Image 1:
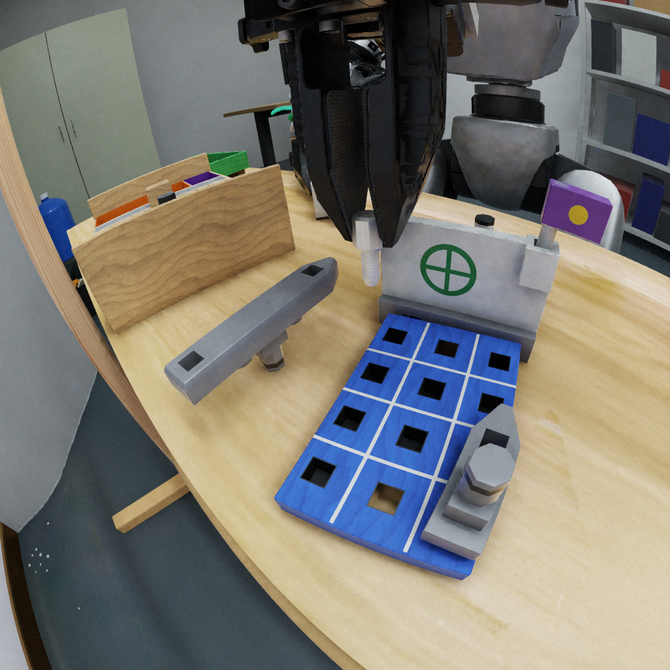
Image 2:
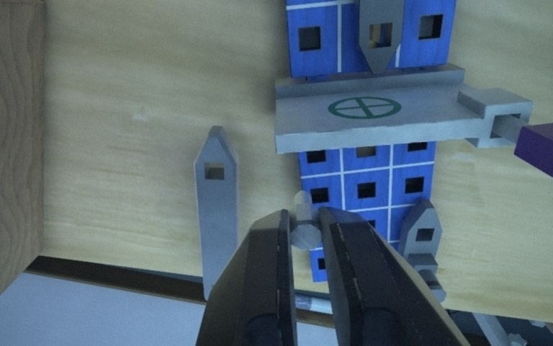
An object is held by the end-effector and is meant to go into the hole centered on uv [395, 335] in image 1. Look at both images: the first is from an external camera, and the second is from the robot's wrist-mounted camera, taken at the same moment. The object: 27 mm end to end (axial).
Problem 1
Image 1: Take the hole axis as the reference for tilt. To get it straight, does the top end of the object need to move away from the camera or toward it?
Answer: Toward
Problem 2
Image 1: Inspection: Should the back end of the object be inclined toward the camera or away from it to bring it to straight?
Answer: The back end should be inclined 4° toward the camera.
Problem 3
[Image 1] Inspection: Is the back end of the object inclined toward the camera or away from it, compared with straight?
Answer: The back end is inclined 4° away from the camera.
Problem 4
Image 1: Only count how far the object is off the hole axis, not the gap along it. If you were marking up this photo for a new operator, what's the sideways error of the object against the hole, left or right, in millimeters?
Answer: Left, 8.8 mm
